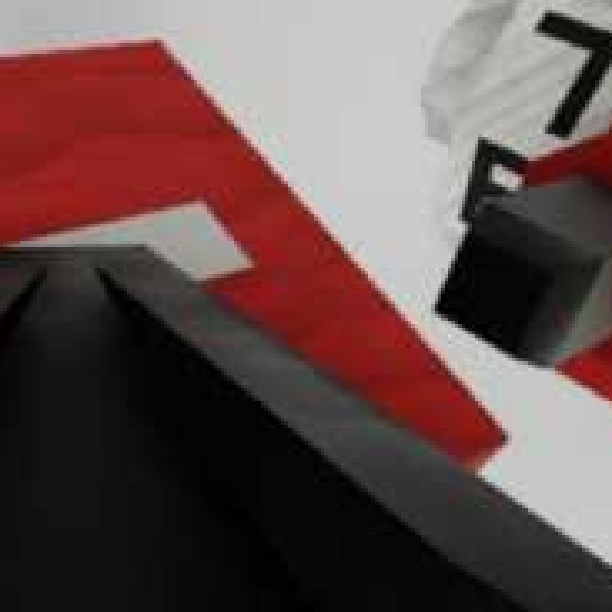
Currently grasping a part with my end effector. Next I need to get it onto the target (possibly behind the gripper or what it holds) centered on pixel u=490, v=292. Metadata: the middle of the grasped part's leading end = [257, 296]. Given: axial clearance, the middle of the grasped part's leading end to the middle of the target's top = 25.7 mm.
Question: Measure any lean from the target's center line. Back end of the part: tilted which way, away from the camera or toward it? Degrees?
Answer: Away from the camera, 7°
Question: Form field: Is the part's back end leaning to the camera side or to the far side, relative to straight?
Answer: The back end leans 7° to the far side.
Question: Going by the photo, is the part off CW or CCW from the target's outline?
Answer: It's off 13° CW.
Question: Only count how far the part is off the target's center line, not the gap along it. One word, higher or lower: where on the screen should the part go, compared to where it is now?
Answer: lower
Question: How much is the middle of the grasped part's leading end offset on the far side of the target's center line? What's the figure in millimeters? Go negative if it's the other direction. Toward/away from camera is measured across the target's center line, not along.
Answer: 4
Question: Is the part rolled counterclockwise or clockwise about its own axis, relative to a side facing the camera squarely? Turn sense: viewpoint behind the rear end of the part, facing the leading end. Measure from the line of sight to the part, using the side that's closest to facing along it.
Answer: Counterclockwise
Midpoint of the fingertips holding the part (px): [17, 373]
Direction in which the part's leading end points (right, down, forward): [0.81, -0.19, 0.56]
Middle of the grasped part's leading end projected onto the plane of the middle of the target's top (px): [426, 244]
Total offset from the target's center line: 7 mm
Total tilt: 7 degrees
